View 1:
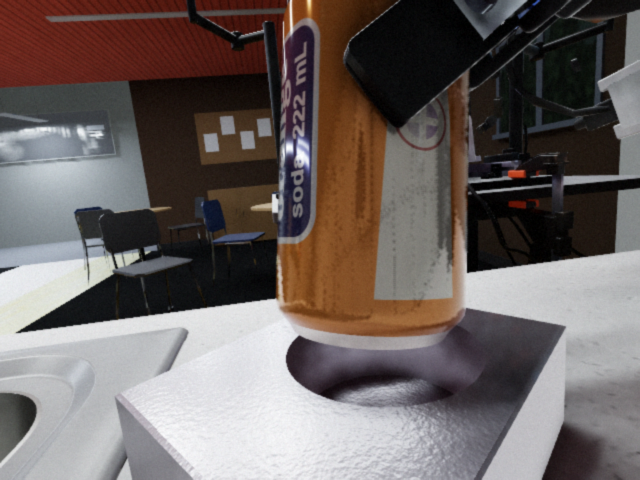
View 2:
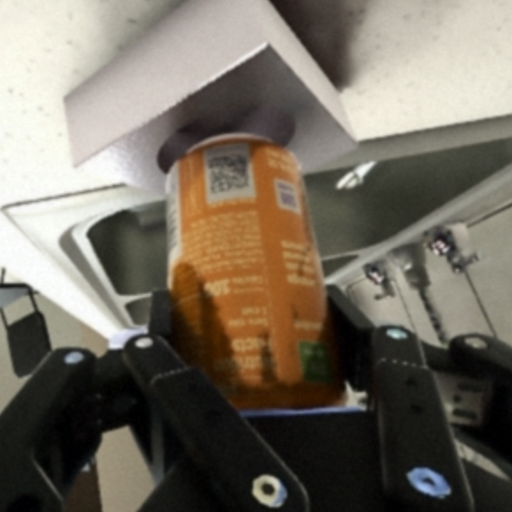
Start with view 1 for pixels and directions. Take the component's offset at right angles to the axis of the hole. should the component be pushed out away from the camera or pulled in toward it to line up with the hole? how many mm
pushed out away from the camera, 2.2 mm
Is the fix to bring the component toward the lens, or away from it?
Away from the lens, 2.2 mm.
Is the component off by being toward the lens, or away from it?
Toward the lens, 2.2 mm.
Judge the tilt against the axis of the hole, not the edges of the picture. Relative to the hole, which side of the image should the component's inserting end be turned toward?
Right
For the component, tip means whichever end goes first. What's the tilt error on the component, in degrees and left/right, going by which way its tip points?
5° left
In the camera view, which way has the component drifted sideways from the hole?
To the left
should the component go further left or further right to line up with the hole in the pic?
further right
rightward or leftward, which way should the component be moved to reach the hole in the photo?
rightward
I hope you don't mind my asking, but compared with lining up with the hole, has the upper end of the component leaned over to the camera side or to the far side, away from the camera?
Far side
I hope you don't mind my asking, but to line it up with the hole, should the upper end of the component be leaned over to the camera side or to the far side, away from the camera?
Camera side
